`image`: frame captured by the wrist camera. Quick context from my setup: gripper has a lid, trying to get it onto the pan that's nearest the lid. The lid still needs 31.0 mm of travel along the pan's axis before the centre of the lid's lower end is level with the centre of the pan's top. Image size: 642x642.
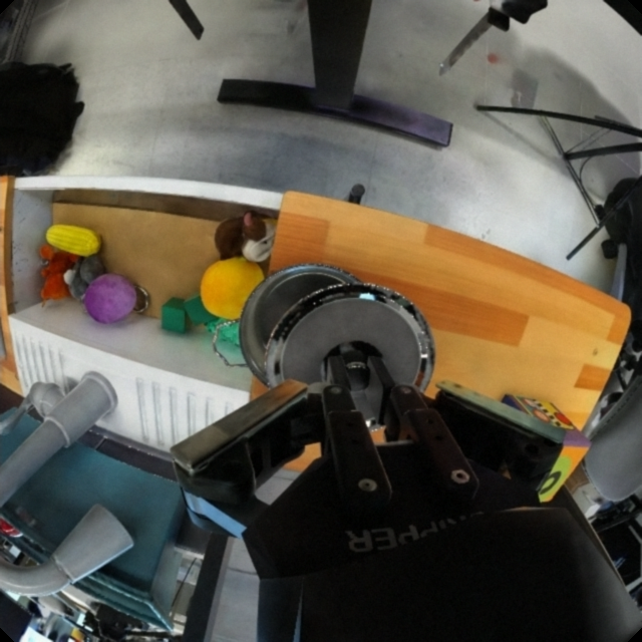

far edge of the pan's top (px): (316, 403)

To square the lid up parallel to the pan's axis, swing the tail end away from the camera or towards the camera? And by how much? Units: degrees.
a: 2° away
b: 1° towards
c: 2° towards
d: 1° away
c

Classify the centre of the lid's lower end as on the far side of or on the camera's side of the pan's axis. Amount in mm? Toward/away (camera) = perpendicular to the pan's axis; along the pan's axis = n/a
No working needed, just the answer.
far side, 6 mm

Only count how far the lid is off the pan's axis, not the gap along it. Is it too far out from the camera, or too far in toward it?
Too far out from the camera, 6 mm.

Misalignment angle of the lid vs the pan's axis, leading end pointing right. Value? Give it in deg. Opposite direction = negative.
-3

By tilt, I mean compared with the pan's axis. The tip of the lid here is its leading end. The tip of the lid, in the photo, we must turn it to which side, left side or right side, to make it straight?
right
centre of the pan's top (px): (311, 339)
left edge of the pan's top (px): (238, 342)
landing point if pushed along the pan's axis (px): (348, 346)
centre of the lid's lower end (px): (352, 367)
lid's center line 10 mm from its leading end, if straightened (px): (354, 375)
